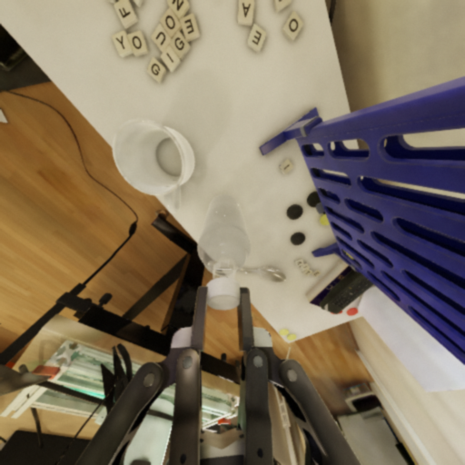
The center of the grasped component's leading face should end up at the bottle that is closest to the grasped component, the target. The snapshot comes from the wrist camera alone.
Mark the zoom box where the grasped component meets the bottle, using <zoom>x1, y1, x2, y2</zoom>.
<zoom>160, 240, 260, 340</zoom>
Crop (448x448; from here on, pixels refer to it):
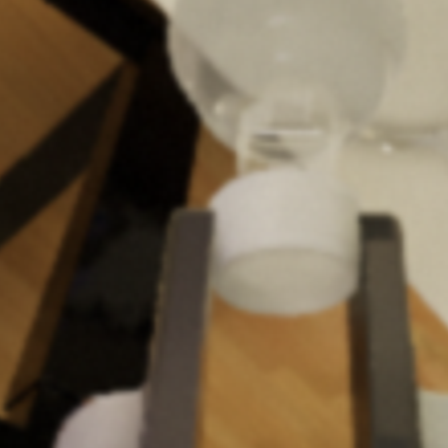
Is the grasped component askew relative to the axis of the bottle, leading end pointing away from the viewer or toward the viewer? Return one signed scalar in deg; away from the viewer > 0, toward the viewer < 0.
-13
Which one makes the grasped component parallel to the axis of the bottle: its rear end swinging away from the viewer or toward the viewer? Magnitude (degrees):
toward, 13°
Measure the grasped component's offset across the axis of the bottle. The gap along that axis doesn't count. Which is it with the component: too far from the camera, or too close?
Too close to the camera, 4.4 mm.
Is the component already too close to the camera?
Yes
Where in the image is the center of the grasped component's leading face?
x=286, y=212
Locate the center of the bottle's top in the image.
x=288, y=159
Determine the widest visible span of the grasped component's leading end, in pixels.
154 px
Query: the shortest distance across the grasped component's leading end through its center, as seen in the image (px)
83 px
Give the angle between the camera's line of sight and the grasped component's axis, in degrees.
60°
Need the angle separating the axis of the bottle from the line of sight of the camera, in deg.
43°
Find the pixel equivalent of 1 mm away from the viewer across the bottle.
3.7
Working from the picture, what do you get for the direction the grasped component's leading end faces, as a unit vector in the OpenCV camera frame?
[-0.03, -0.64, 0.76]
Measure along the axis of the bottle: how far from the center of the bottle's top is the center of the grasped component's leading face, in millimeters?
18.6 mm
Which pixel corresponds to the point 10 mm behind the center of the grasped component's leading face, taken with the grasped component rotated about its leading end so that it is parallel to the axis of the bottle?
x=285, y=258
